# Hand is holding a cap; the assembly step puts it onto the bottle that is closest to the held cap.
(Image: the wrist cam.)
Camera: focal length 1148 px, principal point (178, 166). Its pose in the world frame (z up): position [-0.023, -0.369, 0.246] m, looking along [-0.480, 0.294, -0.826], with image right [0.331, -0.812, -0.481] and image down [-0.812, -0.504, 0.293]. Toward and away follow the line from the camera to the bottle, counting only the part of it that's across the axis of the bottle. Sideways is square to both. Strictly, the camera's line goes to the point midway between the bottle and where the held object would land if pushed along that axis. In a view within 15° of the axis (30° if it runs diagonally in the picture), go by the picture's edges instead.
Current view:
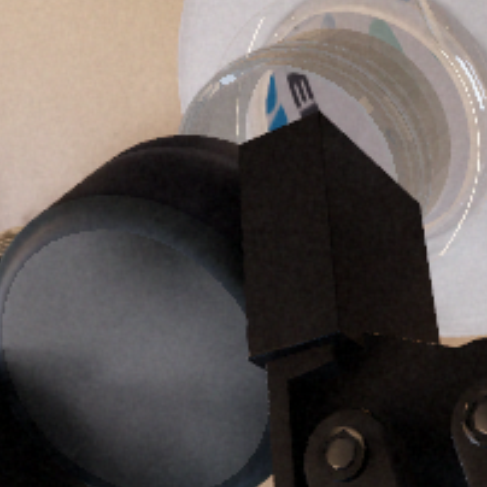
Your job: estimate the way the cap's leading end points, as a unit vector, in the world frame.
[-0.02, 0.10, -1.00]
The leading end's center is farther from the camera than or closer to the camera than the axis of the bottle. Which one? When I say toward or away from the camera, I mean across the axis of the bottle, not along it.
Farther
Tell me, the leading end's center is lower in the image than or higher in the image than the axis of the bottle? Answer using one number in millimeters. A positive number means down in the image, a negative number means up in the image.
3.1
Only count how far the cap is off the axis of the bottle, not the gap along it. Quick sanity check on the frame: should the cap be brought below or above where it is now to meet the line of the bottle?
Above
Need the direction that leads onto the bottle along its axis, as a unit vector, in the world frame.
[0.00, 0.00, -1.00]
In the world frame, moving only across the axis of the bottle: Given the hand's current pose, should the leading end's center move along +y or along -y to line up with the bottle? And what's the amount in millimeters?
1.4 mm -y
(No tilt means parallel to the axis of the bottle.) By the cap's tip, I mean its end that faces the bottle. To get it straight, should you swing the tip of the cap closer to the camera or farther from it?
closer
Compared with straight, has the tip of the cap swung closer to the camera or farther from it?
farther
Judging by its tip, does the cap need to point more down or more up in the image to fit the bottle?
down
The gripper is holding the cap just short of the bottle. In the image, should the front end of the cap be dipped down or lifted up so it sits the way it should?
down
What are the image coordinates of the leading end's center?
(207, 281)
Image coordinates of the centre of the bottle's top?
(282, 182)
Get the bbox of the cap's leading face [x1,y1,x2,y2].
[70, 133, 360, 419]
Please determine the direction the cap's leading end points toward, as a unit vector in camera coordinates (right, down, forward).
[0.40, -0.33, 0.86]
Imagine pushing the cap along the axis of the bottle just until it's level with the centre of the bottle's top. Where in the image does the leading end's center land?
(230, 263)
